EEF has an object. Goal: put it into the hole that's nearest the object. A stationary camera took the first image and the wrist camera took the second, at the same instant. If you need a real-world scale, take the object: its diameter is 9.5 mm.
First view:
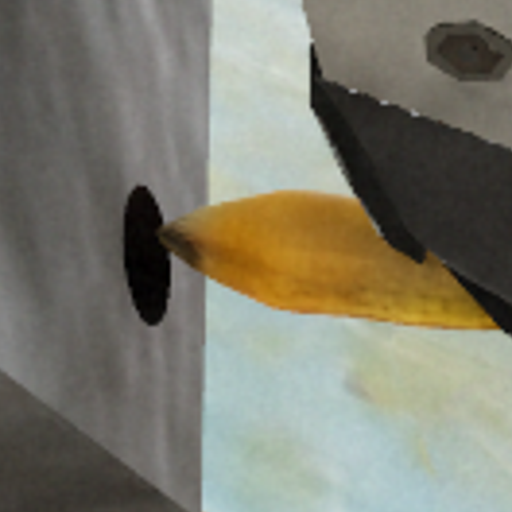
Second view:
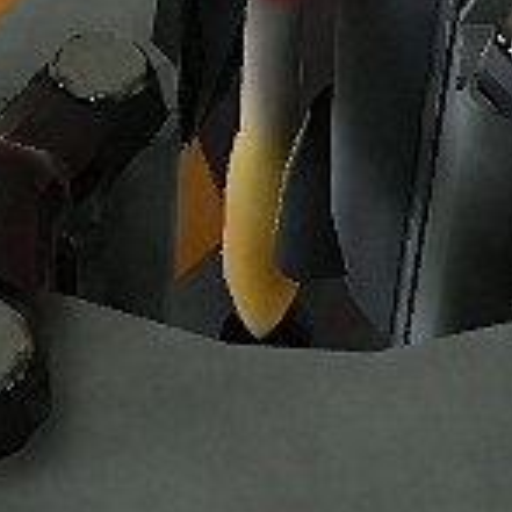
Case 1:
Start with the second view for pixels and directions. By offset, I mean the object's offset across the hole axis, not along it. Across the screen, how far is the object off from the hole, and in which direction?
1.0 mm to the left
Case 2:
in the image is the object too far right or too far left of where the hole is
too far left
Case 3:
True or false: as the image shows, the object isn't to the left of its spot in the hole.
False
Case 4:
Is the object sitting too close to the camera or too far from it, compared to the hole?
Too close
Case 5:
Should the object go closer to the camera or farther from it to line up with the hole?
Farther
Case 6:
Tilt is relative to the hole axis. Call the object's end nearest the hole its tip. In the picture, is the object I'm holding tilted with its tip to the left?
Yes
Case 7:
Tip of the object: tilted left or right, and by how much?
Left by 12°
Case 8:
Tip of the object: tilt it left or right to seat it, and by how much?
Right by 12°
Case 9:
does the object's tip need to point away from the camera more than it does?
yes
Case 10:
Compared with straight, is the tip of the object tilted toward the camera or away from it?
The tip is tilted 7° toward the camera.
